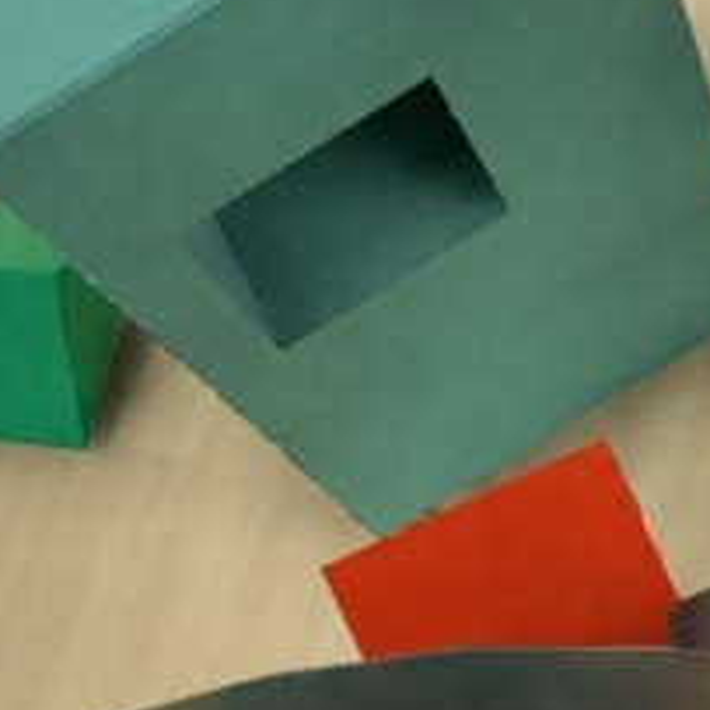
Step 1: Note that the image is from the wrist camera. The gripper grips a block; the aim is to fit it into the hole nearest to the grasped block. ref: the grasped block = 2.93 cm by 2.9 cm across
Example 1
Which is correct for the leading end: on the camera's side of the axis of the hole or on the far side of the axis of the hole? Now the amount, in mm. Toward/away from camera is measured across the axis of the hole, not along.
Far side, 4.5 mm

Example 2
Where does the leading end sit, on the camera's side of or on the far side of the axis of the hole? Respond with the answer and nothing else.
Far side

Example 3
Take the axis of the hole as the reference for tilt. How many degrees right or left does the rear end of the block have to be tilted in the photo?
6° right.

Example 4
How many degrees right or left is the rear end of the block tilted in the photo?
6° left.

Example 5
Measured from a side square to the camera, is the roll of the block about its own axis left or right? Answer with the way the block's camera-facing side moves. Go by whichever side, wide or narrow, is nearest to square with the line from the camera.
Left
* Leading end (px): [497, 549]
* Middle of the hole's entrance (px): [351, 224]
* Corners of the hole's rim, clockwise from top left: [171, 237], [432, 74], [510, 211], [282, 351]
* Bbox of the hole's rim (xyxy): [171, 74, 510, 351]
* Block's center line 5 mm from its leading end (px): [514, 592]
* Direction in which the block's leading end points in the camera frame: [-0.33, -0.85, 0.41]
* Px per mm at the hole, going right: 9.4
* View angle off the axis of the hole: 57 deg
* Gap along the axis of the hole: 39.0 mm
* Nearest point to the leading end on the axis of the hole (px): [515, 519]
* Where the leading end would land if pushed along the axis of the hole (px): [338, 257]
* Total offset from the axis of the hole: 5.4 mm
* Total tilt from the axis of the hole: 6 deg
